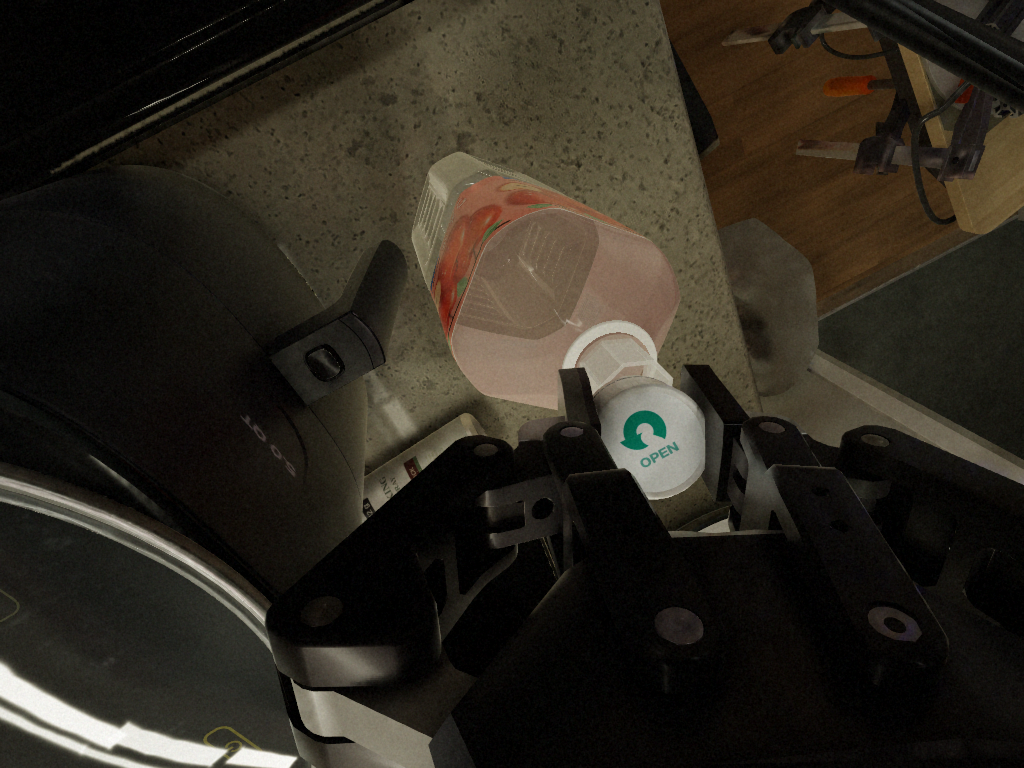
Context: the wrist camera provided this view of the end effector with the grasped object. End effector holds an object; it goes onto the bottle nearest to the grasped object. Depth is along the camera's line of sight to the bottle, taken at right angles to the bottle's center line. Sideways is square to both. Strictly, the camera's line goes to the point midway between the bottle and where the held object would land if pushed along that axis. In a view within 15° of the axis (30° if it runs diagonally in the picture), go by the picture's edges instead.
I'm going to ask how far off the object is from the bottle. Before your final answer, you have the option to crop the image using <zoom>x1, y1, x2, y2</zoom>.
<zoom>500, 320, 720, 540</zoom>
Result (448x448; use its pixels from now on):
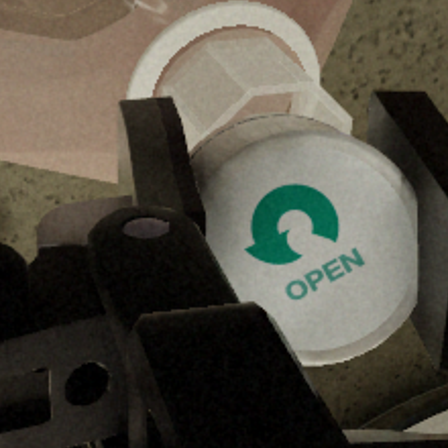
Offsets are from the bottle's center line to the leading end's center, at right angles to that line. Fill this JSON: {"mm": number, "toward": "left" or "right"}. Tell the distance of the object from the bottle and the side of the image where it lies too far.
{"mm": 6.3, "toward": "left"}
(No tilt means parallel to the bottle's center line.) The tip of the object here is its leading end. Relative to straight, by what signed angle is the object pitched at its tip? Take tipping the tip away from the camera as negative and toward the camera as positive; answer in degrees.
-25.3°
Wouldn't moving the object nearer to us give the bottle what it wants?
Yes
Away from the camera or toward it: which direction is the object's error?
Away from the camera.
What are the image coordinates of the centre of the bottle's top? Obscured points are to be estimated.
(275,157)
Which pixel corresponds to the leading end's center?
(273,222)
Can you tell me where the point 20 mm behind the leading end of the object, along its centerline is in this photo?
(302,252)
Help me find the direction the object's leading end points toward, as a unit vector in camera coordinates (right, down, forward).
[0.03, -0.10, 0.99]
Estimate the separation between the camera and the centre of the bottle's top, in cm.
17.6 cm
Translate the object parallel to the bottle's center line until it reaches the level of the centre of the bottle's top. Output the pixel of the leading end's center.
(248,192)
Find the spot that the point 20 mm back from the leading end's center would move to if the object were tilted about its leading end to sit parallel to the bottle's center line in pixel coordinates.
(339,302)
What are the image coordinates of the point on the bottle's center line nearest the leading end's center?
(302,186)
